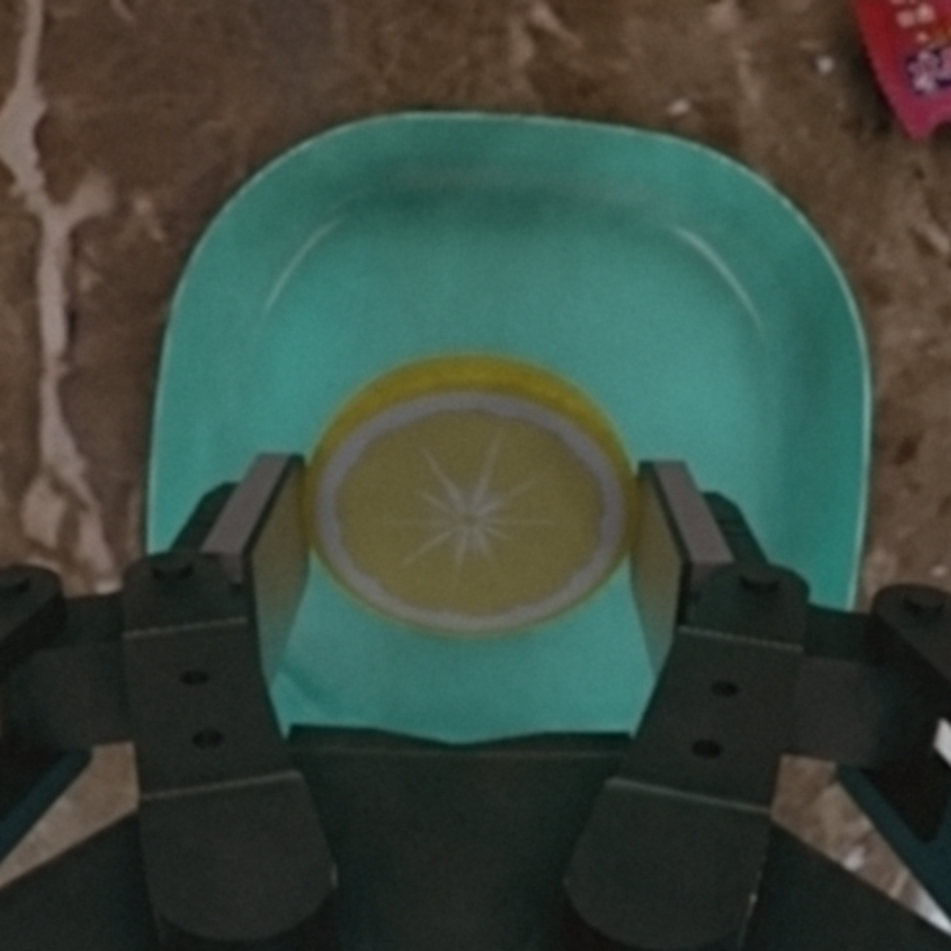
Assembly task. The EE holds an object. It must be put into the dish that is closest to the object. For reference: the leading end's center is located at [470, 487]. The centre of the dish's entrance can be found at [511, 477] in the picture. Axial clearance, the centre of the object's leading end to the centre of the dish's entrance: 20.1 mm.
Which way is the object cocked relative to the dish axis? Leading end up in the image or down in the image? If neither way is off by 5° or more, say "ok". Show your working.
Leading end at [470, 487]
10 mm back along its center line: [469, 528]
If it were straight, that would be at [469, 489]
The difference has a component of 39.2 px down in the image
At about 6.66 px/mm, that's 39.2 / 6.66 = 5.9 mm
Its tail end leans asin(5.9 / 10) = 36° that way, so its leading end points up in the image
=> up
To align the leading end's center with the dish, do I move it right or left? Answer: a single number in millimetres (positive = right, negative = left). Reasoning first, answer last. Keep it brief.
Leading end at [470, 487], dish at [511, 477]
Gap along the axis ≈ 20.1 mm
Pushed straight in, it lands at [472, 483]
Its miss has a component of 38.4 px left
Scale that way ≈ 5.62 px/mm
Offset = 38.4 / 5.62 = 6.8 mm
=> 6.8
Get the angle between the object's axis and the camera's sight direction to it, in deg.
38
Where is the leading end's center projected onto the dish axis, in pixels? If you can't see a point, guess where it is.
[513, 481]
